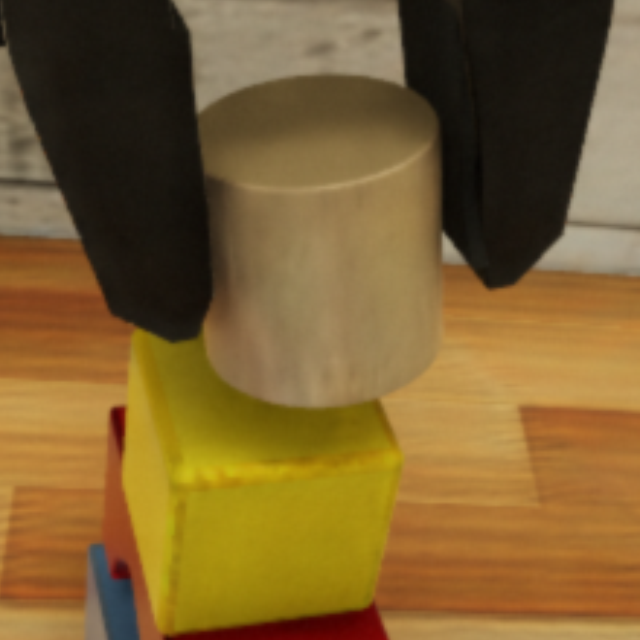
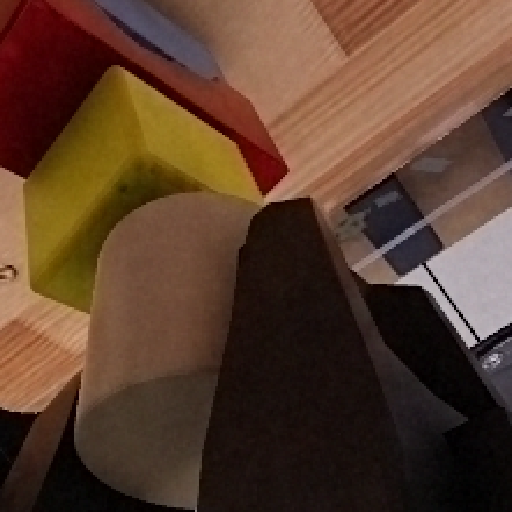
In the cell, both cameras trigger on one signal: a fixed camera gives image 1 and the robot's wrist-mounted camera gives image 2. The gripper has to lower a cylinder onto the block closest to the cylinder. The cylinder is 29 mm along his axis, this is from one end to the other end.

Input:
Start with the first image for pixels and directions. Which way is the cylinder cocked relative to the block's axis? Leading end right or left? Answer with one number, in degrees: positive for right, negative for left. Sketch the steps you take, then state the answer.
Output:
Leading end at [325, 340]
20 mm back along its center line: [315, 196]
If it were straight, that would be at [346, 208]
The difference has a component of 32.0 px left
At about 8.7 px/mm, that's 32.0 / 8.7 = 3.7 mm
Its rear end leans asin(3.7 / 20) = 11° that way, so its leading end points right
So: 11
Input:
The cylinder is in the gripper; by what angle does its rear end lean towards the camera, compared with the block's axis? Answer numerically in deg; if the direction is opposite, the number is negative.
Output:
-6
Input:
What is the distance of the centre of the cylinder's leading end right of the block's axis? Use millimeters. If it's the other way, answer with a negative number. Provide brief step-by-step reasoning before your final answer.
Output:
Leading end at [325, 340], block at [264, 386]
Gap along the axis ≈ 7.3 mm
Pushed straight on, it lands at [318, 384]
Its miss has a component of 52.9 px right
Scale that way ≈ 7.98 px/mm
Offset = 52.9 / 7.98 = 6.6 mm
So: 6.6
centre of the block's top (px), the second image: [158, 268]
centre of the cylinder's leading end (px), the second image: [200, 272]
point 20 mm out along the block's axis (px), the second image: [186, 368]
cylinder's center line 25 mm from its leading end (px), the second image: [203, 421]
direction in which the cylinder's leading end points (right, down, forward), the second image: [-0.01, -0.69, 0.73]
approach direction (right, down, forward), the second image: [-0.22, -0.67, 0.71]
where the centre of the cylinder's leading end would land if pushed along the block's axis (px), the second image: [189, 239]
